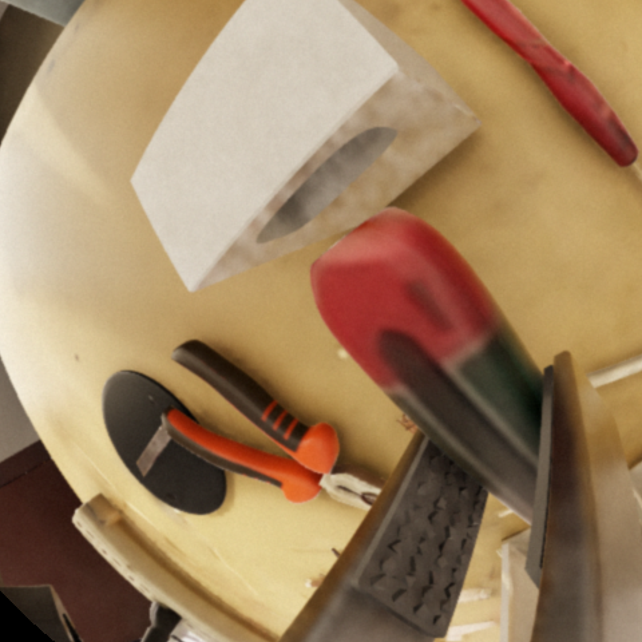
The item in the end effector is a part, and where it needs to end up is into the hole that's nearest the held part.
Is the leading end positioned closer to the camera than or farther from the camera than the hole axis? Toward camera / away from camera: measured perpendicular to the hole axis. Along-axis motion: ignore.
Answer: Farther
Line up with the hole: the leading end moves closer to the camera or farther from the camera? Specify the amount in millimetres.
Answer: Closer, 3 mm
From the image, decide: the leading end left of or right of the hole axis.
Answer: Left
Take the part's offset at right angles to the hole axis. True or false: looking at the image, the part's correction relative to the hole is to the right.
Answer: True
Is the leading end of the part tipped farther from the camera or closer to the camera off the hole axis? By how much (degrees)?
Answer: Closer, 4.8°
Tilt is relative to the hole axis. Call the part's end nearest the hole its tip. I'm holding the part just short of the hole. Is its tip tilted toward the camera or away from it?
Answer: Toward the camera.
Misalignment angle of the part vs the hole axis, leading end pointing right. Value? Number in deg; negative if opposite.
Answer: -0.4
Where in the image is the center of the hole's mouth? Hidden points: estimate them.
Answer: (325, 188)
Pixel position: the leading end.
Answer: (348, 235)
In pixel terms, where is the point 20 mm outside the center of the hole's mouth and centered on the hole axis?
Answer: (388, 272)
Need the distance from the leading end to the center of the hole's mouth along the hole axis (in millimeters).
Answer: 10 mm
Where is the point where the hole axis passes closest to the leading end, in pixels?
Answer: (354, 227)
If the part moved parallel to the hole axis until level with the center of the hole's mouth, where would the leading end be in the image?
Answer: (320, 197)
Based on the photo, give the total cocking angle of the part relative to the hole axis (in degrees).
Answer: 4.8°
